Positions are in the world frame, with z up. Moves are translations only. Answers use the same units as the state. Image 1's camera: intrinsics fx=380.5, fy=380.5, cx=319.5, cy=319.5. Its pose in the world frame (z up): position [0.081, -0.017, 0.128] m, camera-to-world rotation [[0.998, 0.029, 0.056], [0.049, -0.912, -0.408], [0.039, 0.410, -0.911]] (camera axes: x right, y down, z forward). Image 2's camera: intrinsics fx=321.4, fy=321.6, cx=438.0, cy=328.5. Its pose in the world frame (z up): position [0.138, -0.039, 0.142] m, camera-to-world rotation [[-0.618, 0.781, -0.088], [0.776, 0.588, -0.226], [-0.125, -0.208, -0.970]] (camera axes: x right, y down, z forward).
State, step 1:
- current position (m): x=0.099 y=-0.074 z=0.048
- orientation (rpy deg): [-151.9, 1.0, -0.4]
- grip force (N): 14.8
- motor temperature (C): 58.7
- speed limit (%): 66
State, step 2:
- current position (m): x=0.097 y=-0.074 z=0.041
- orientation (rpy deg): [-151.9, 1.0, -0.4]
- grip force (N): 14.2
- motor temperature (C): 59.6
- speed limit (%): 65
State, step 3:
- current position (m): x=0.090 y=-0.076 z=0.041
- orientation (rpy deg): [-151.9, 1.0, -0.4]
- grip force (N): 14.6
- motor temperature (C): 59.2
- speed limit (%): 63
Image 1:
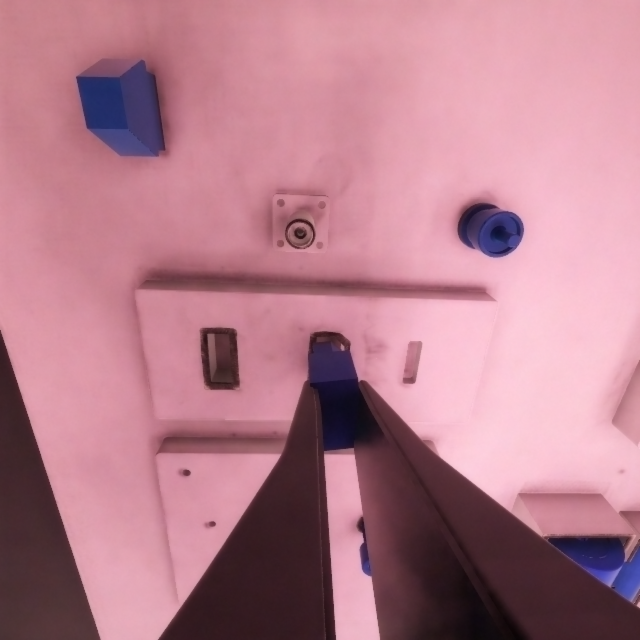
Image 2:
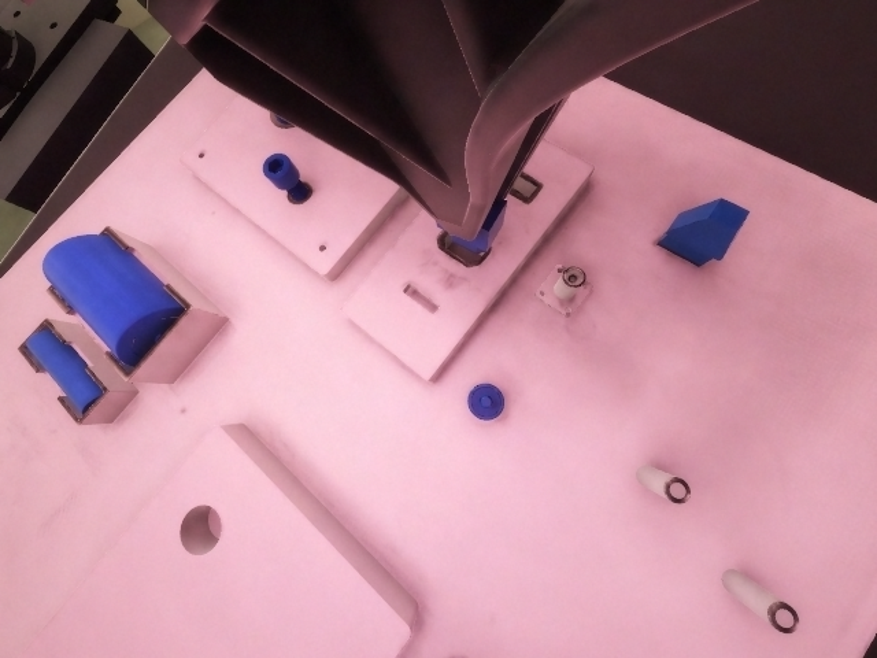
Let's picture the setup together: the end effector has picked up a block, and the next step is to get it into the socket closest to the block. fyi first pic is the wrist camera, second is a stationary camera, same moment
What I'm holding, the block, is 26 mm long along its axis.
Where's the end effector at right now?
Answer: x=0.090 y=-0.076 z=0.041

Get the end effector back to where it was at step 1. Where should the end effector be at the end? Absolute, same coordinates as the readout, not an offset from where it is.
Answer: x=0.099 y=-0.074 z=0.048

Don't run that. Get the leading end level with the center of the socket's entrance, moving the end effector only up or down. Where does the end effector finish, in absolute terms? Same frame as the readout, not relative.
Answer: x=0.090 y=-0.076 z=0.032
